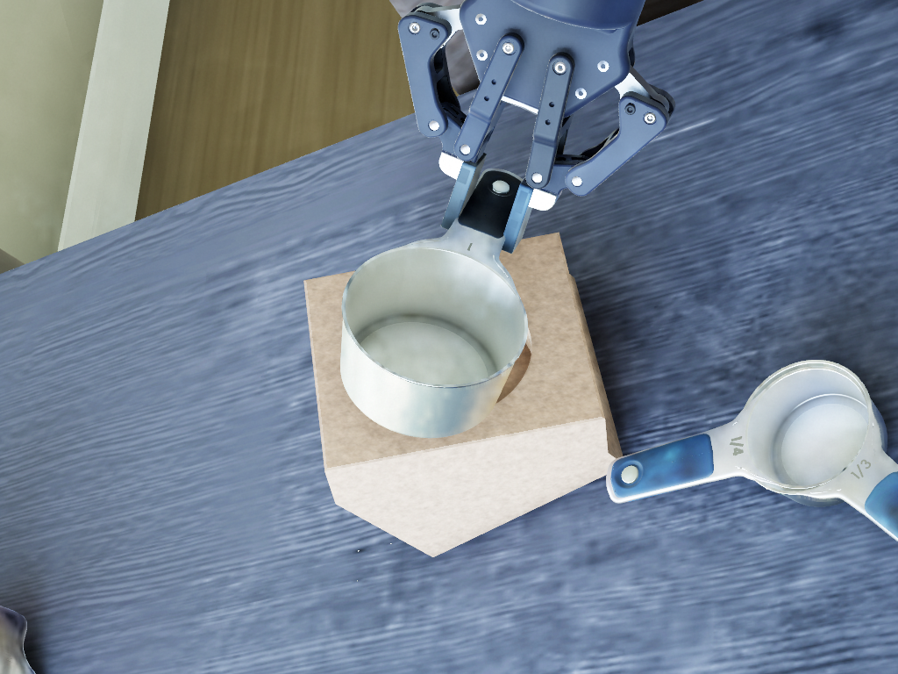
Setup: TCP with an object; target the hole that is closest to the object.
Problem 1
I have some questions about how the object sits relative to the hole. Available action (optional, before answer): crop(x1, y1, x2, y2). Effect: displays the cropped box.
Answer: crop(240, 170, 620, 550)
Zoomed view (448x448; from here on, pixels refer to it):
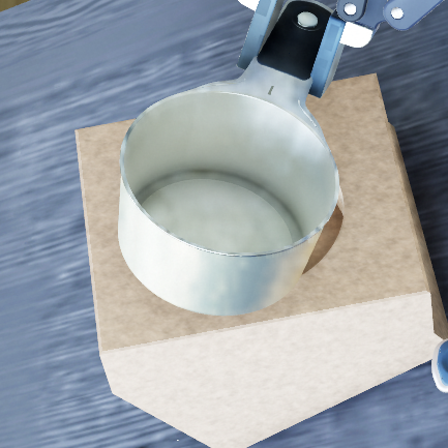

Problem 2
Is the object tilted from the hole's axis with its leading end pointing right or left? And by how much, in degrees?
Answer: 17 deg left

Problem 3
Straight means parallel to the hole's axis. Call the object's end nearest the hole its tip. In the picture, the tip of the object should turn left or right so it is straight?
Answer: right

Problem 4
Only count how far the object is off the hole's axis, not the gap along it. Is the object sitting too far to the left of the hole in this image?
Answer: Yes

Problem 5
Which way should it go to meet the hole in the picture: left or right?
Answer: Right

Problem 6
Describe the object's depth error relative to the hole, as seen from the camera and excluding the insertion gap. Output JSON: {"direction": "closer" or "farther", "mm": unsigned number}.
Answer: {"direction": "closer", "mm": 29.9}

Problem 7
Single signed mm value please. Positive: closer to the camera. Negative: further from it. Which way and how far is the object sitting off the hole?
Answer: 29.9

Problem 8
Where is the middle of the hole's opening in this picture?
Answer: [247, 213]

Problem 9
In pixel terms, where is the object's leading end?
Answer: [212, 241]

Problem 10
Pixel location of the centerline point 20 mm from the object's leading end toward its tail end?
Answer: [220, 210]

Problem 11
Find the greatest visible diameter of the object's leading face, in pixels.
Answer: 190

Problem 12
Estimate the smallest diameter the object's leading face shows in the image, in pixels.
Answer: 144

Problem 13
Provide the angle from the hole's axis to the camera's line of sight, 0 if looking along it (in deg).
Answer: 38

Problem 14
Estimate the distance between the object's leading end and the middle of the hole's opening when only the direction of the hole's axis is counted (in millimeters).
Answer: 24.6

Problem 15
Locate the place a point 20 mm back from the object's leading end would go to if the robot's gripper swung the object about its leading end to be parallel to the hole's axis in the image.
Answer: [205, 212]

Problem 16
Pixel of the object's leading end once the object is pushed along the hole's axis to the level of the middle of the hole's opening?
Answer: [220, 276]

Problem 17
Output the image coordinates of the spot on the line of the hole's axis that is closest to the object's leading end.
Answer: [240, 177]
